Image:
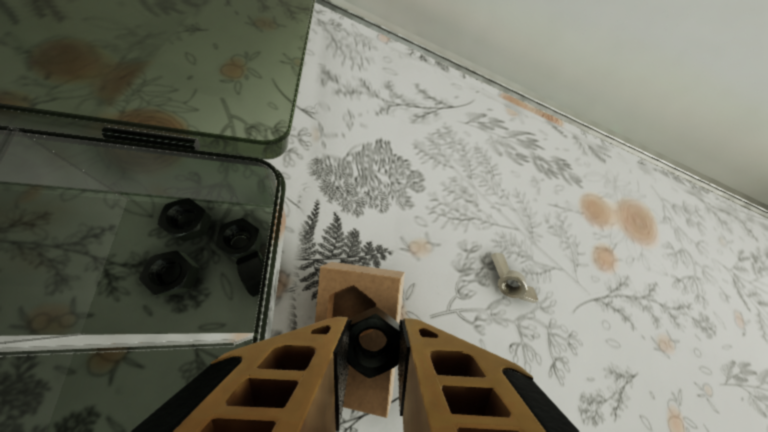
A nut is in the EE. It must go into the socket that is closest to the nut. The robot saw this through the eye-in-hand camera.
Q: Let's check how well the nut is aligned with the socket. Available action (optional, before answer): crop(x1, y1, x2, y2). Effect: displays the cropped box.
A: crop(280, 210, 460, 390)
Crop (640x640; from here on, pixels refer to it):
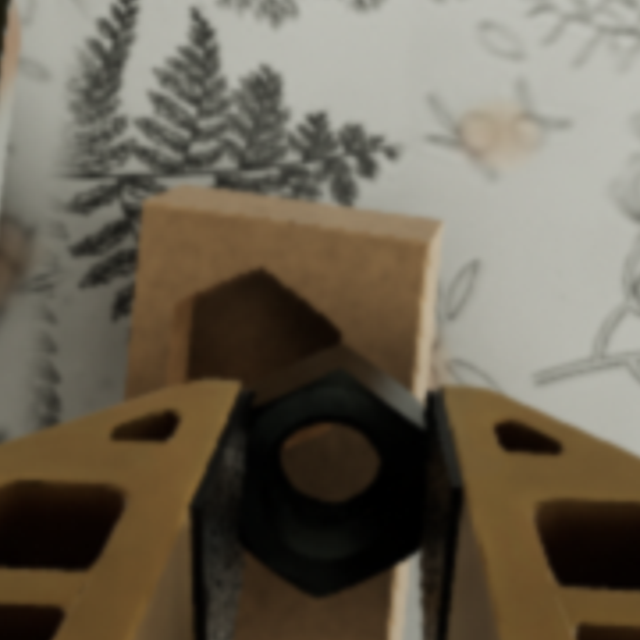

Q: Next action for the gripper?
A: Swing the nut's back end 12° left and 5° down in the image, pivoting on its leading end. Shift the nut 11.5 mm left and 3.6 mm up in the image. Then slide it straight in.
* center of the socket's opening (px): [251, 365]
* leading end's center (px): [331, 444]
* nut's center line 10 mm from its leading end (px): [328, 484]
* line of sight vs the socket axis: 26°
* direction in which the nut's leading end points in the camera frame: [-0.01, 0.09, 1.00]
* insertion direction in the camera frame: [0.19, 0.01, 0.98]

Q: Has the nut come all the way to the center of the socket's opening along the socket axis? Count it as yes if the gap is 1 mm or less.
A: no
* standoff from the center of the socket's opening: 9.8 mm
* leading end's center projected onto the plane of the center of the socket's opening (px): [352, 406]
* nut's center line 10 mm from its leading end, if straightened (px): [305, 492]
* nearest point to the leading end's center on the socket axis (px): [221, 398]
